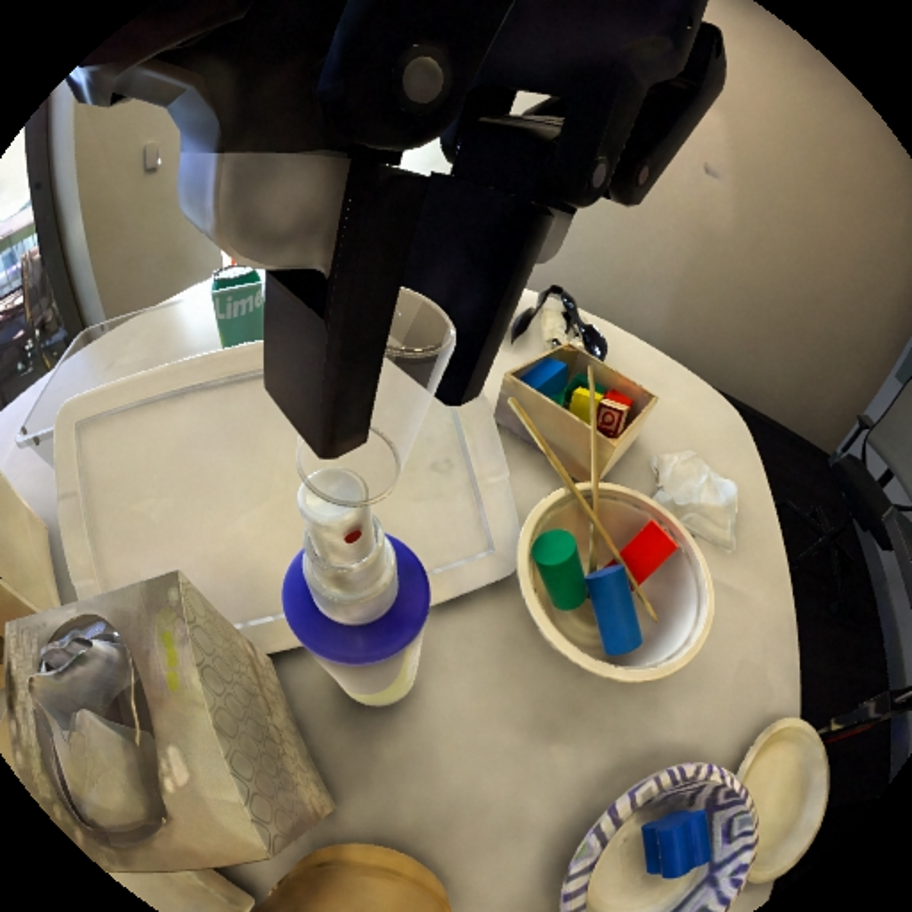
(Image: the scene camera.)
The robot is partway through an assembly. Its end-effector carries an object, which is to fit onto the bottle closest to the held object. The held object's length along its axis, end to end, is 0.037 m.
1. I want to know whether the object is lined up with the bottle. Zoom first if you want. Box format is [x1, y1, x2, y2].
[250, 380, 430, 560]
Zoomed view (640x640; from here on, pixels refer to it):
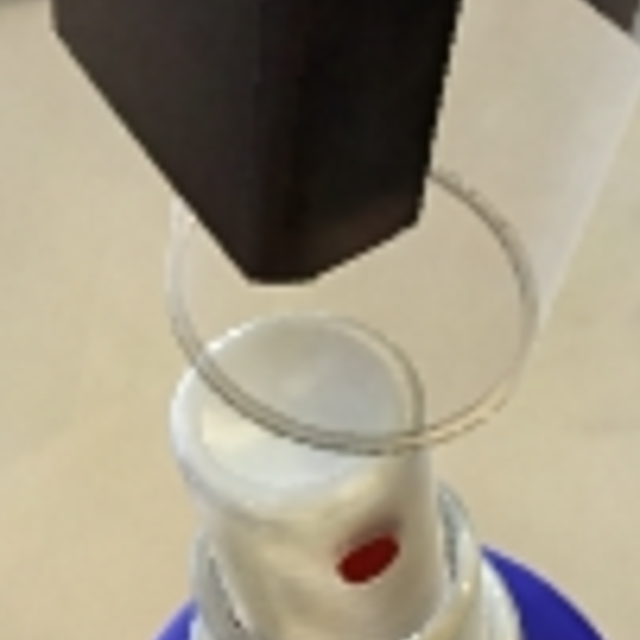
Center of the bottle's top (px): (295, 402)
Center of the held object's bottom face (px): (354, 288)
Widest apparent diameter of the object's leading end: 375 px
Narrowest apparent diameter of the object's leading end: 302 px
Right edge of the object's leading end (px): (533, 286)
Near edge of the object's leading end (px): (376, 455)
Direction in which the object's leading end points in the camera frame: [-0.37, 0.60, 0.71]
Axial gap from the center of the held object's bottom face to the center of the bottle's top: 5 mm
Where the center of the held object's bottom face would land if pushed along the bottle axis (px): (360, 342)
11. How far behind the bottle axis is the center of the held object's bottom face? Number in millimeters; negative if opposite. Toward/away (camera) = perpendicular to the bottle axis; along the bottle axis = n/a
4
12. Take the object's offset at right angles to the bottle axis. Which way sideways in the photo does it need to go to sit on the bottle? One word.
left
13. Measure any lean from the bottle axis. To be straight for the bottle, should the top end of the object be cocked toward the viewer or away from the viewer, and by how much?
Away from the viewer, 7.9°
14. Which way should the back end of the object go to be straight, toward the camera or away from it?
Away from the camera, by 7.9°.
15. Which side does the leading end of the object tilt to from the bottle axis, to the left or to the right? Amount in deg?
Left, 12.1 degrees
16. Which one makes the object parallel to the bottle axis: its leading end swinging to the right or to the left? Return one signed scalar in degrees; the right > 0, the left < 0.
12.1
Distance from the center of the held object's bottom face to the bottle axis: 6 mm
